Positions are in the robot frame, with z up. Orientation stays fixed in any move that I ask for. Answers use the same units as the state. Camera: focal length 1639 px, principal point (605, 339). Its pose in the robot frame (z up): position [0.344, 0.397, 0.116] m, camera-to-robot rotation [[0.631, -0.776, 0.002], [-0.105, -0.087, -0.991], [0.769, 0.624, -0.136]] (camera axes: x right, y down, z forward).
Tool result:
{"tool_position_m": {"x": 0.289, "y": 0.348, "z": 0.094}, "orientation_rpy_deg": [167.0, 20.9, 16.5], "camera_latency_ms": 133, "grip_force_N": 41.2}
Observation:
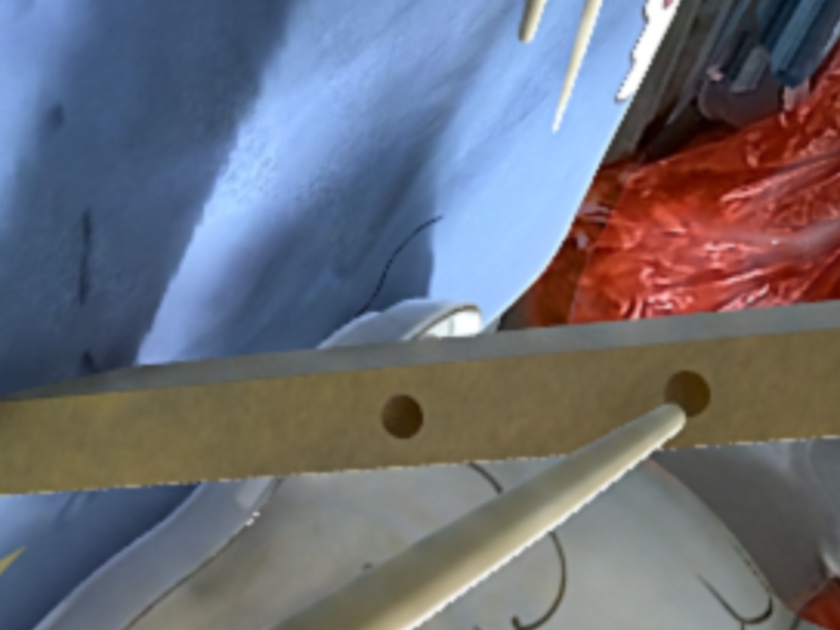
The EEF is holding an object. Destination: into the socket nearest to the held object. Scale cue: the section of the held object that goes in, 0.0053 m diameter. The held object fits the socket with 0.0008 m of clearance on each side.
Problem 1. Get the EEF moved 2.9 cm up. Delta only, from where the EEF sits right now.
{"x": 0.000, "y": 0.000, "z": 0.029}
